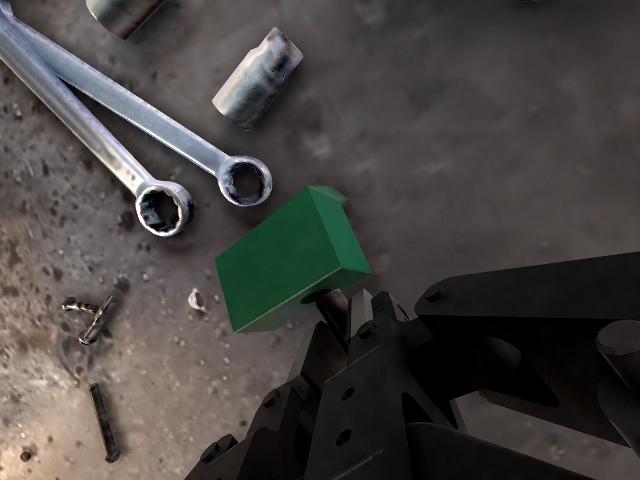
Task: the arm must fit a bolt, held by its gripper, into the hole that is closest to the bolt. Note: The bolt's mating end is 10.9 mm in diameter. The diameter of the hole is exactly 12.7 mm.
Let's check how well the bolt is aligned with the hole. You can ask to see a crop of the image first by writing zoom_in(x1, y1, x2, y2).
zoom_in(270, 260, 370, 360)
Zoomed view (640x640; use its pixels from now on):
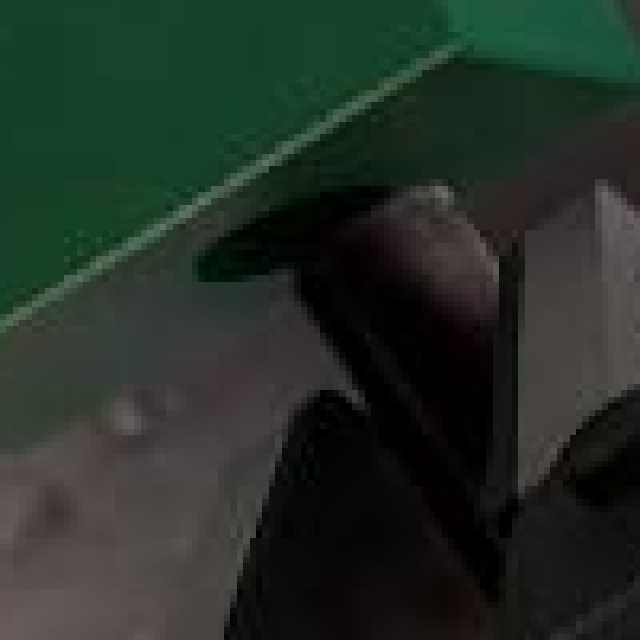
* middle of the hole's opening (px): (294, 234)
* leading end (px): (368, 240)
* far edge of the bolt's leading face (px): (378, 266)
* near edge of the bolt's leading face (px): (358, 212)
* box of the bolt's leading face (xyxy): [289, 181, 445, 297]
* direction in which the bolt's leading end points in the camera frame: [-0.53, -0.73, 0.43]
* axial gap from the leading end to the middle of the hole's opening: 1.9 mm
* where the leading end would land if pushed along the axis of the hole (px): (357, 210)
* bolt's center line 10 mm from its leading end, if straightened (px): (431, 400)
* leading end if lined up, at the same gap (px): (306, 264)
